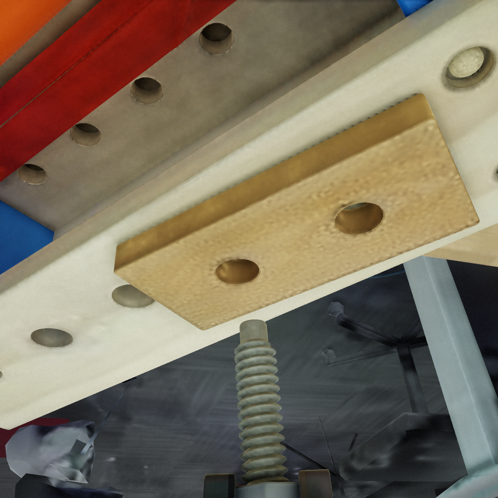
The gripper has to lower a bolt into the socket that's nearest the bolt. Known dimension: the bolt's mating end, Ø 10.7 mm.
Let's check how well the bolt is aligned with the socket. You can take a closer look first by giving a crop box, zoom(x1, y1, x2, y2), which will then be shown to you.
zoom(90, 190, 380, 480)
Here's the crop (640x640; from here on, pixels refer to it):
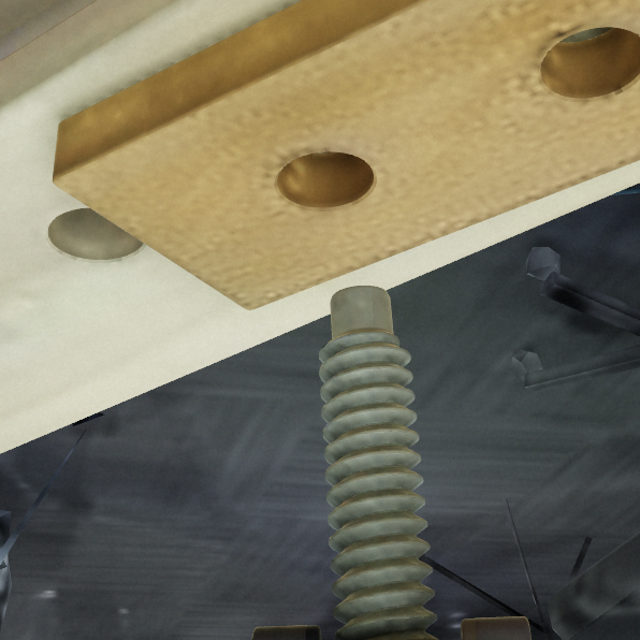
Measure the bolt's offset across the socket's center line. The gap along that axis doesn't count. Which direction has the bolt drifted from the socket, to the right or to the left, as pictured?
It has drifted to the right.
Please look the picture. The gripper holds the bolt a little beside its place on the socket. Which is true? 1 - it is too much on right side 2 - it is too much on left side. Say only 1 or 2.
1
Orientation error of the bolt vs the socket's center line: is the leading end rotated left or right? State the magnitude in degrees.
0 degrees
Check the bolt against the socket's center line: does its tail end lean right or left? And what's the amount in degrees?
0 degrees
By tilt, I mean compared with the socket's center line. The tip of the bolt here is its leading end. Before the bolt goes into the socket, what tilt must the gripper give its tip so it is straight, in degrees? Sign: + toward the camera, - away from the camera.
-6°
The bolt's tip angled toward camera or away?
toward
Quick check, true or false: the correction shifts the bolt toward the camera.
True
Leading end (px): [359, 295]
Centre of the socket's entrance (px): [325, 182]
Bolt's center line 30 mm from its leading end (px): [379, 549]
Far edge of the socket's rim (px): [328, 209]
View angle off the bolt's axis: 66 degrees
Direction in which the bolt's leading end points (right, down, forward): [-0.07, -0.85, 0.53]
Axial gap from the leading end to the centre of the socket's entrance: 13 mm
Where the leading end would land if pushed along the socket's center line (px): [351, 207]
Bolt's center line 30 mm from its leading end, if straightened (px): [381, 540]
